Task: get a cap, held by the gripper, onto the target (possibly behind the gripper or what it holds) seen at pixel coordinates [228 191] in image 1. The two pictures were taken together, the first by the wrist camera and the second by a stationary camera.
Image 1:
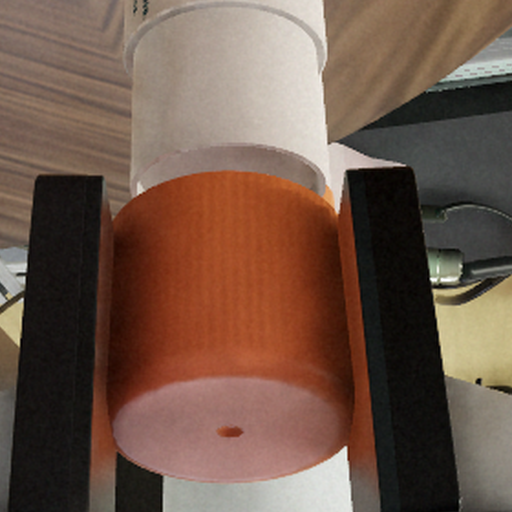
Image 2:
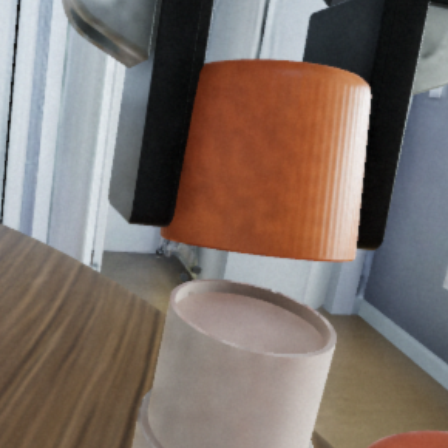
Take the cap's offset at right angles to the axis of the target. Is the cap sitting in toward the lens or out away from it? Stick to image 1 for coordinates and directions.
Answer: in
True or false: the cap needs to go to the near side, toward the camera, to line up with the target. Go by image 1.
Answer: False
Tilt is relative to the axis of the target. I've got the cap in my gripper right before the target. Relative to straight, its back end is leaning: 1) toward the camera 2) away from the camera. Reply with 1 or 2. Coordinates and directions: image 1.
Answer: 1
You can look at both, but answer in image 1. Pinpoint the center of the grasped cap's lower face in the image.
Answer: (227, 247)
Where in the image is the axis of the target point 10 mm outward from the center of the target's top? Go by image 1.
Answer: (230, 266)
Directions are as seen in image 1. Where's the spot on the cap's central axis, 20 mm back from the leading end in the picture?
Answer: (229, 396)
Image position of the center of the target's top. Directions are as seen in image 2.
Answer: (251, 312)
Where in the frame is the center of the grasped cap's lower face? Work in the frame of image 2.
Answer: (253, 246)
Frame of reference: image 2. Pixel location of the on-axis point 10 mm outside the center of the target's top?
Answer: (266, 248)
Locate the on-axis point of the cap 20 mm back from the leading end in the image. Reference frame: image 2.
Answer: (268, 111)
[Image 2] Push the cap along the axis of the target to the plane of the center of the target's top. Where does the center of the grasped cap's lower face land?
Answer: (241, 302)
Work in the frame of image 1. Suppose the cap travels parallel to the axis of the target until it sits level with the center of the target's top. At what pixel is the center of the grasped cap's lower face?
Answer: (225, 179)
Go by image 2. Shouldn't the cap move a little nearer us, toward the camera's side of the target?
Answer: Yes
